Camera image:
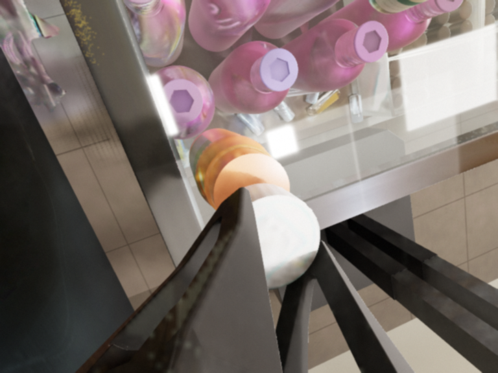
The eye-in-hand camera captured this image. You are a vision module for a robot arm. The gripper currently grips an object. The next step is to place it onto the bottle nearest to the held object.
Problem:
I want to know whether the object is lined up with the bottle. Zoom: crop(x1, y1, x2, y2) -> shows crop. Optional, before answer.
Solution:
crop(130, 90, 360, 320)
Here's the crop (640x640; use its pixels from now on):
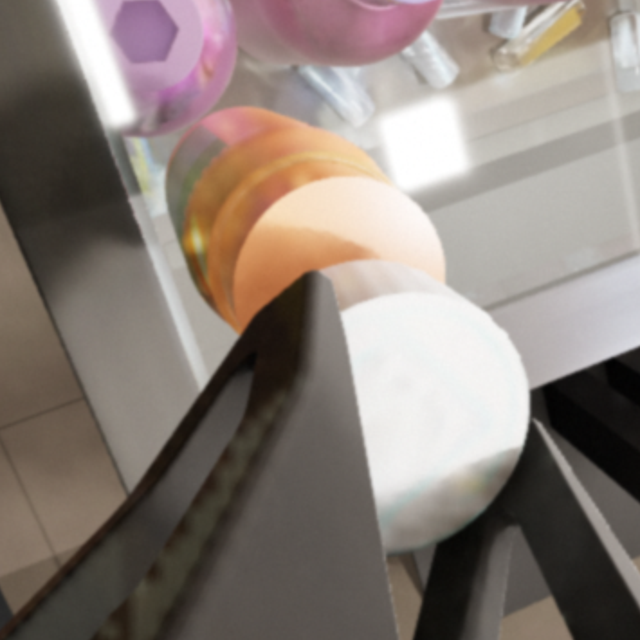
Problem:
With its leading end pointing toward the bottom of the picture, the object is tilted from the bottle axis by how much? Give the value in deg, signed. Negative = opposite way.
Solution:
-0.1
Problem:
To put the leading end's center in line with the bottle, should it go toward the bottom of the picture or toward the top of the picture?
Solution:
Up
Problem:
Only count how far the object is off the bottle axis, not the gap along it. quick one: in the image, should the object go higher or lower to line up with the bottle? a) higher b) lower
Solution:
a
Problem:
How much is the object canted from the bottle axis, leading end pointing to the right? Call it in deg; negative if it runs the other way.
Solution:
-0.9
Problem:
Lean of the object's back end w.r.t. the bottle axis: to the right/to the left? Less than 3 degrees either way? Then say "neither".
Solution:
neither
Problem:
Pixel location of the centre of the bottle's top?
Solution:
(342, 285)
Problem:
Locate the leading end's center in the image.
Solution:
(360, 380)
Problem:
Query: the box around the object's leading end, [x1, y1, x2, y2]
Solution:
[235, 257, 475, 494]
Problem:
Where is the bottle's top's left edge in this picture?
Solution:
(232, 293)
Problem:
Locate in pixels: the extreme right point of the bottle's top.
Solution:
(446, 278)
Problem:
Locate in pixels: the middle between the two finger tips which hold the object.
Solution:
(404, 369)
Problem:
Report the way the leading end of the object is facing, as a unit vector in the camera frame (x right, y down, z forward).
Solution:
[-0.26, -0.25, 0.93]
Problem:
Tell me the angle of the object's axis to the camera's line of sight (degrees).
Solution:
28.3
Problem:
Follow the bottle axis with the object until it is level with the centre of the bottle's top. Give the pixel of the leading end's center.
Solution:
(339, 352)
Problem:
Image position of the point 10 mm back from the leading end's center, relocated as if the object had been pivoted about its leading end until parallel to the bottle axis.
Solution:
(378, 404)
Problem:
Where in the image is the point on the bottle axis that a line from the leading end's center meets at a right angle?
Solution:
(364, 307)
